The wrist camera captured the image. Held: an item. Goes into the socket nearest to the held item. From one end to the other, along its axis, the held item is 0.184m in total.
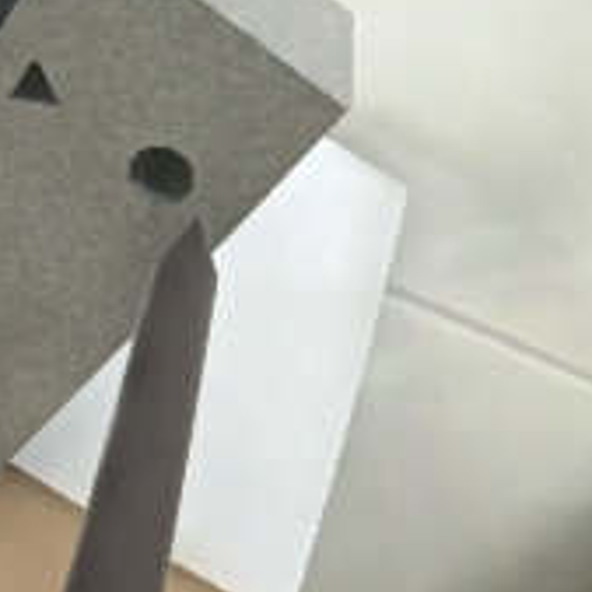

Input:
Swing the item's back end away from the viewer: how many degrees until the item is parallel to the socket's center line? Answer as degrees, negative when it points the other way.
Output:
+3
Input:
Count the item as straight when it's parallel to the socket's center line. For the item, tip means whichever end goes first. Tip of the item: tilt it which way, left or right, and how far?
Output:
2° to the right
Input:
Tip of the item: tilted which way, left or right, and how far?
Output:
2° to the left
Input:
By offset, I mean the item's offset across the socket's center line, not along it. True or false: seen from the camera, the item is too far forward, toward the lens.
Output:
True
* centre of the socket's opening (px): (160, 175)
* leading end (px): (197, 219)
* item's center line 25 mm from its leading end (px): (174, 329)
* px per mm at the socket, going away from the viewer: 5.9
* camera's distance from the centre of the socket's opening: 14.2 cm
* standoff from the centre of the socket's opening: 11.5 mm
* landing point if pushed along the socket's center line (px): (209, 177)
